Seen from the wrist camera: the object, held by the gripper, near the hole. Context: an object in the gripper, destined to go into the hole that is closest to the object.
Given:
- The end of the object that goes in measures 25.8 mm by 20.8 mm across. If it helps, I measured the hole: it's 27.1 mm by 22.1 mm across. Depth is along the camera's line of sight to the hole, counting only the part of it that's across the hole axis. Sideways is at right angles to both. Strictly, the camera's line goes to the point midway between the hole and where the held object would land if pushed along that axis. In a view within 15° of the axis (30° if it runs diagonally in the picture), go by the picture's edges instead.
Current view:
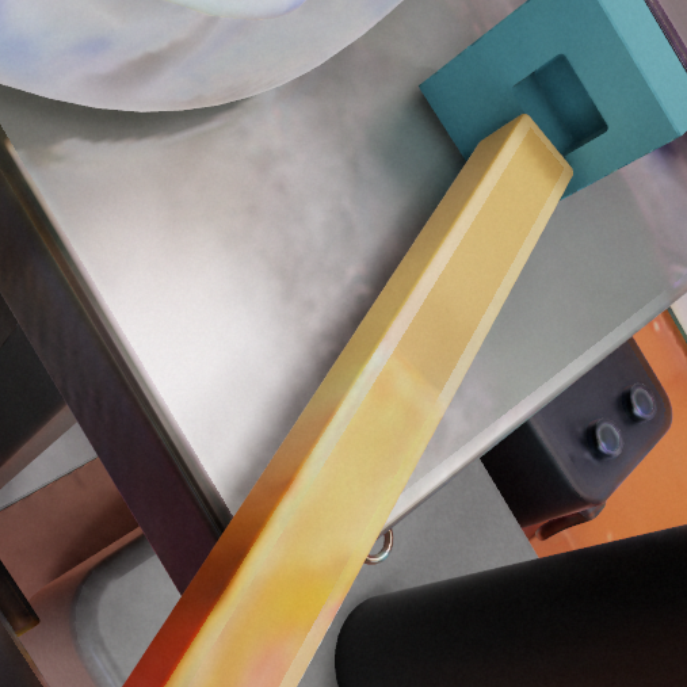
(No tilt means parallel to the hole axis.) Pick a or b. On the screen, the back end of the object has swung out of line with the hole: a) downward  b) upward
a
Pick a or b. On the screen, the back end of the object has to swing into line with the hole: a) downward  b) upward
b
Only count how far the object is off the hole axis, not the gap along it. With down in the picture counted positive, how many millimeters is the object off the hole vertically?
5 mm
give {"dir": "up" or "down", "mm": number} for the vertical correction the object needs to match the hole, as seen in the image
{"dir": "up", "mm": 5}
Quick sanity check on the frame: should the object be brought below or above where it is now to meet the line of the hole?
Above
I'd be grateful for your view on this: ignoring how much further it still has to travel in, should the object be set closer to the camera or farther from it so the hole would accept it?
closer
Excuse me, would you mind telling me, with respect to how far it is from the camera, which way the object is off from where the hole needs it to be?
Too far from the camera
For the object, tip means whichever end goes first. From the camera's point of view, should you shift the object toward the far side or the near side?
The near side
